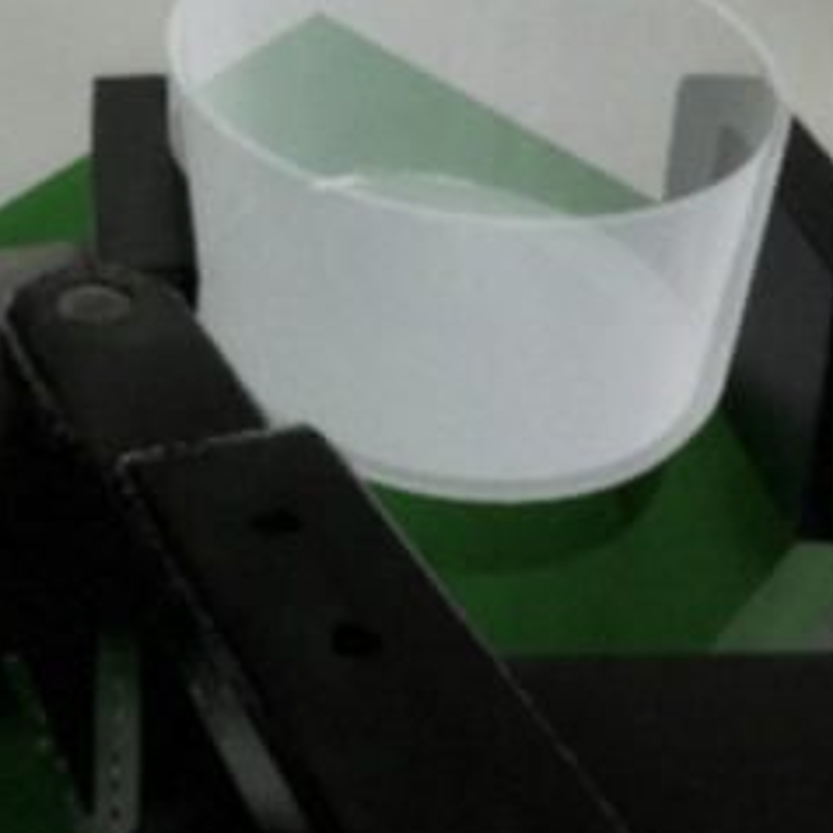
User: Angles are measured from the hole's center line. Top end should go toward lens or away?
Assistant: toward
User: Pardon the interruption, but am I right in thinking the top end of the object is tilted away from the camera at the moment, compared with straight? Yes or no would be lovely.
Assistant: Yes
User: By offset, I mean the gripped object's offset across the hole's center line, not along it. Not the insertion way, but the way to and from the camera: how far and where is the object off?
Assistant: 7 mm too close to the camera
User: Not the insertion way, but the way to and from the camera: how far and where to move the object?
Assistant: 7 mm farther from the camera
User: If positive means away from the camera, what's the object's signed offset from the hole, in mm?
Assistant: -7 mm
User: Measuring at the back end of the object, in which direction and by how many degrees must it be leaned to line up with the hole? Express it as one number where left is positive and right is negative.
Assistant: -6°
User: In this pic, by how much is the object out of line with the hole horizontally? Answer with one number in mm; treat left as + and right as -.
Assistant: -2 mm
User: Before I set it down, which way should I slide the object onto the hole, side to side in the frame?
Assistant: Left
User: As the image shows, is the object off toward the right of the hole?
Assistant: Yes
